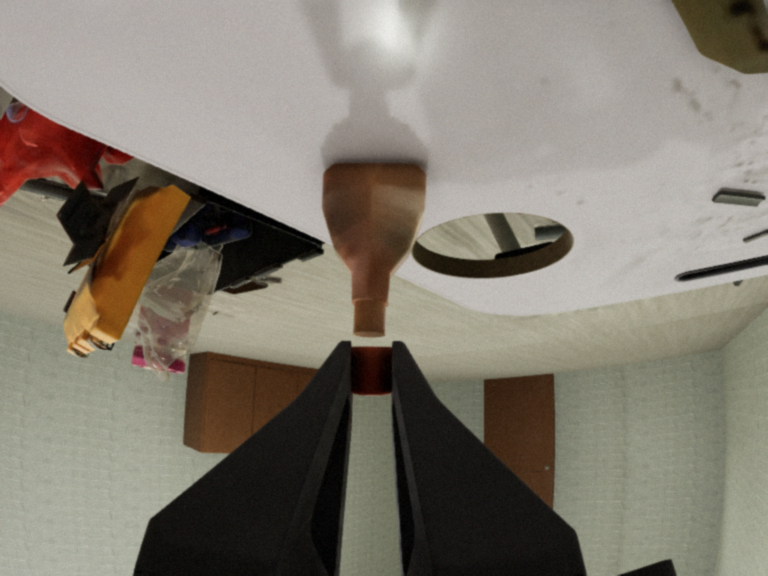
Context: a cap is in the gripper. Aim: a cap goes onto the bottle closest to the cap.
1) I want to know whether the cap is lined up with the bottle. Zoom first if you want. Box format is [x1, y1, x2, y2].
[330, 310, 430, 410]
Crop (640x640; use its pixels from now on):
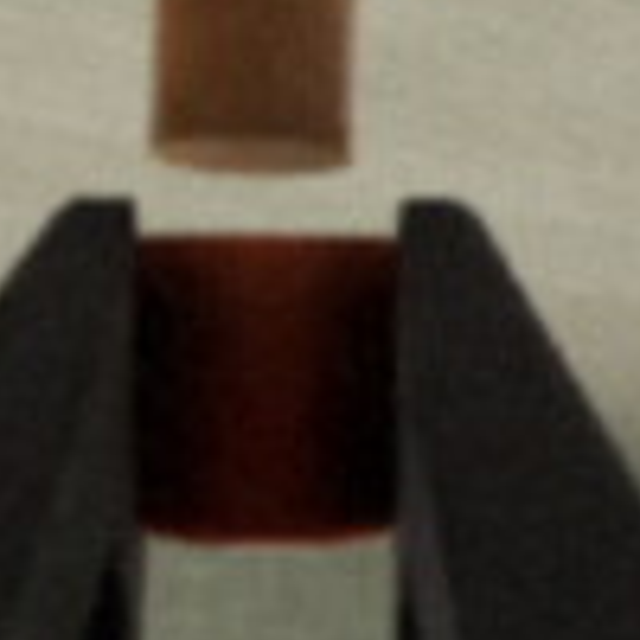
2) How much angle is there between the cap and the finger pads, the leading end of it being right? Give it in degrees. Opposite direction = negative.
0
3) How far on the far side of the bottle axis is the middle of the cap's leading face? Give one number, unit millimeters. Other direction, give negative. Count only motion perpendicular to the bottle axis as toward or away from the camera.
-2.1
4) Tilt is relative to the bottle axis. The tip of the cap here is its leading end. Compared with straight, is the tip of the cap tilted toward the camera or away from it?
The tip is tilted 8° toward the camera.
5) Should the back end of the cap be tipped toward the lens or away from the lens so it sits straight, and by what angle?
Toward the lens, 8°
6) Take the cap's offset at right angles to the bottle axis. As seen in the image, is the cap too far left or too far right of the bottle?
Too far right
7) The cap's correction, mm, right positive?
-0.9 mm
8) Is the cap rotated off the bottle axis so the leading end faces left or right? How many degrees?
left, 2°
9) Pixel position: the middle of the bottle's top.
(250, 157)
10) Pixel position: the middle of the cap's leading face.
(267, 234)
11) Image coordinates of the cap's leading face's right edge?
(410, 235)
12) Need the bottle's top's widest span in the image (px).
204 px
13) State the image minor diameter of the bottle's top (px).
38 px
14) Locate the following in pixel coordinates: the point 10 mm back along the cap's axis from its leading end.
(266, 460)
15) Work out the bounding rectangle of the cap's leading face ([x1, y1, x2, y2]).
[124, 232, 410, 236]
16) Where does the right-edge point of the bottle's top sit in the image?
(354, 161)
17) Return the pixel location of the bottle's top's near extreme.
(250, 137)
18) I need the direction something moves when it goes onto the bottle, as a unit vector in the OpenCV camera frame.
[0.02, -0.95, 0.30]
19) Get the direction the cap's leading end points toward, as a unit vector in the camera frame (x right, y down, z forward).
[0.00, -0.99, 0.16]
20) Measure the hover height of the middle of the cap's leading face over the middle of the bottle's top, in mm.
3.8 mm
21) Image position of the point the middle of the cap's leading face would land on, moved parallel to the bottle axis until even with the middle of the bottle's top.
(270, 149)
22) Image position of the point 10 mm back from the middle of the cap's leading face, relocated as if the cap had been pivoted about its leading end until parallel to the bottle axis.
(260, 460)
